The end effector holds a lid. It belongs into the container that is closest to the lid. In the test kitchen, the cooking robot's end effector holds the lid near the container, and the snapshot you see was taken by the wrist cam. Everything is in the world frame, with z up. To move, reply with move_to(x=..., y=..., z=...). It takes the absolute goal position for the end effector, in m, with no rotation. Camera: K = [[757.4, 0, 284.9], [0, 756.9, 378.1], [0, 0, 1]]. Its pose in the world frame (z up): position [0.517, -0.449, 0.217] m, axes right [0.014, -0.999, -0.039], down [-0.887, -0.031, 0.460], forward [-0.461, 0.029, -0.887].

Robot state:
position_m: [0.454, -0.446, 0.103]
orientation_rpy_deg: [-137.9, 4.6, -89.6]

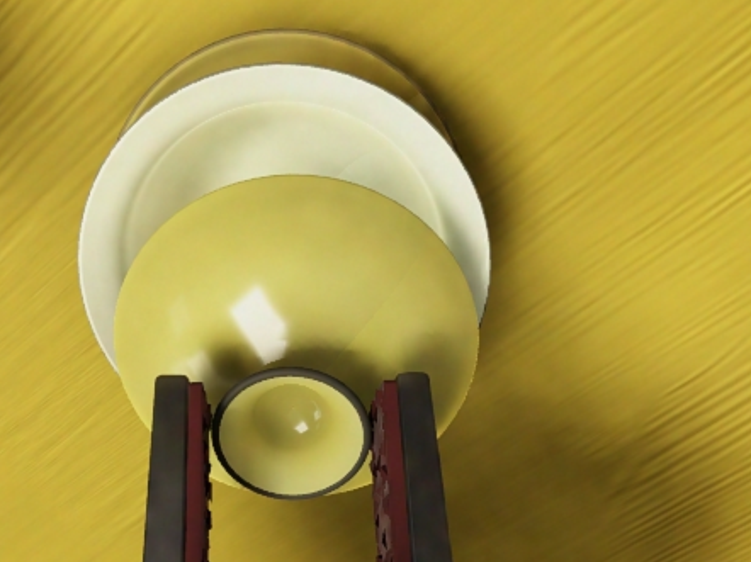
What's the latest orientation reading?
[-137.9, 4.6, -89.6]
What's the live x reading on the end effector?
0.454
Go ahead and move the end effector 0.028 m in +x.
move_to(x=0.482, y=-0.446, z=0.103)
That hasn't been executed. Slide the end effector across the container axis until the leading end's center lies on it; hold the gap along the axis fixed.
move_to(x=0.464, y=-0.443, z=0.103)
